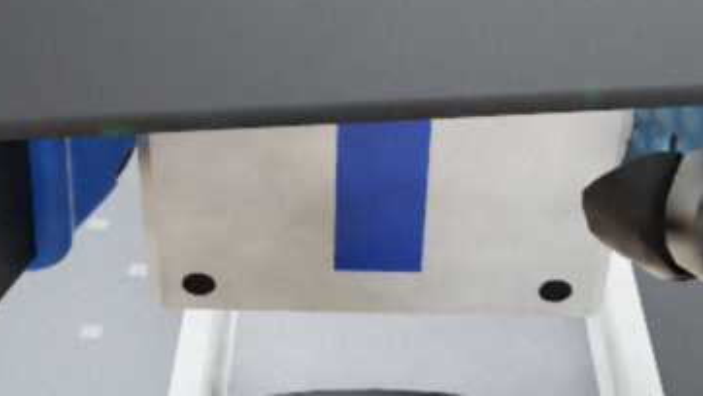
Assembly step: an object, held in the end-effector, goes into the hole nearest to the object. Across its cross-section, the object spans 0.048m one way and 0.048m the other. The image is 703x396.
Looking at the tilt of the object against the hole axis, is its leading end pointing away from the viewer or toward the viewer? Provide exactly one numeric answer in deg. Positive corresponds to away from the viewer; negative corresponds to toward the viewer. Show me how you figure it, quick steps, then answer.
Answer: If it were straight, the object would be seen about 61° from end-on
It's seen about 45° from end-on
Its top leans 61 - 45 = 16° toward the viewer, so its leading end points away from the viewer
So: 16

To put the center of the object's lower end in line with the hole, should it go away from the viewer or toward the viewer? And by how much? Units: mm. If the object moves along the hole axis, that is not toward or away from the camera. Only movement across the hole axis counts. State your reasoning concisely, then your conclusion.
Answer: Leading end at x=373, y=161, hole at x=413, y=292
Gap along the axis ≈ 25.3 mm
Pushed straight in, it lands at x=367, y=341
Its miss has a component of 51.9 px toward the viewer
Scale that way ≈ 4.58 px/mm
Offset = 51.9 / 4.58 = 11.3 mm
So: away, 11.3 mm

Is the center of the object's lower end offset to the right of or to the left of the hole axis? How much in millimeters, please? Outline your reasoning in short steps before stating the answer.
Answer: Leading end at x=373, y=161, hole at x=413, y=292
Gap along the axis ≈ 25.3 mm
Pushed straight in, it lands at x=367, y=341
Its miss has a component of 44.3 px to the left
Scale that way ≈ 7.96 px/mm
Offset = 44.3 / 7.96 = 5.6 mm
So: left, 5.6 mm

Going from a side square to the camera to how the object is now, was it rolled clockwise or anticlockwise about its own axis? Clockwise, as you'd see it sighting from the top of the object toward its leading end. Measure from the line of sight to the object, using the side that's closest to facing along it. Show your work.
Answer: Across its leading end, its midline runs from x=168, y=158 to x=578, y=165
Square to the camera, that would run from x=169, y=152 to x=579, y=170
So it's rolled about 2° anticlockwise
So: anticlockwise
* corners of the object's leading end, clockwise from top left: x=184, y=26, x=559, y=32, x=602, y=326, x=148, y=318
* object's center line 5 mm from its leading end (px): x=374, y=130
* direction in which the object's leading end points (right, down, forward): [-0.01, 0.78, 0.62]
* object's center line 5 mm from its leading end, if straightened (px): x=374, y=124
